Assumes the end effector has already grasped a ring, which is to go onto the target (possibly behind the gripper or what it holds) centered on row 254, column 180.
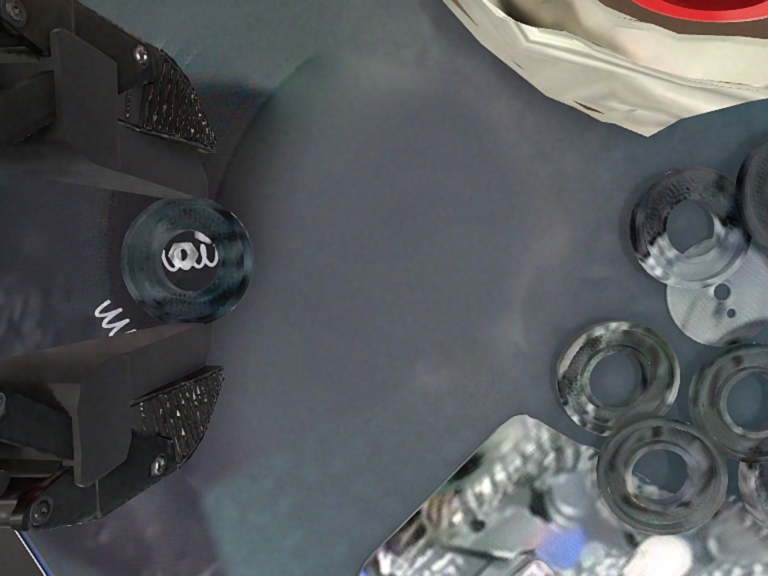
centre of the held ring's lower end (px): [192, 261]
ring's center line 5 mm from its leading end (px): [187, 261]
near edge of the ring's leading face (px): [255, 263]
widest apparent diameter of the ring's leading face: 127 px
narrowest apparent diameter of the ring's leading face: 124 px
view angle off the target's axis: 22.4 deg
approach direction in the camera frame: [0.00, -0.05, 1.00]
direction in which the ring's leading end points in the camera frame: [0.00, -0.04, 1.00]
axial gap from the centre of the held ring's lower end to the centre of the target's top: 3 mm
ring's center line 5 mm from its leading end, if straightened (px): [186, 261]
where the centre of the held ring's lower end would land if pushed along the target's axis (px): [194, 261]
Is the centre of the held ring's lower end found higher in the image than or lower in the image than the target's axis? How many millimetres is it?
3 mm lower
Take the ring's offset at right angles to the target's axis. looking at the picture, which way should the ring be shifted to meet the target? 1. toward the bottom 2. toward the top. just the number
2
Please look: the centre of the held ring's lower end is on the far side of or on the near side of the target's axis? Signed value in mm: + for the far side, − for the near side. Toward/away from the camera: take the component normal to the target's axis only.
-5
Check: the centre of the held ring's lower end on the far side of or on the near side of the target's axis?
near side
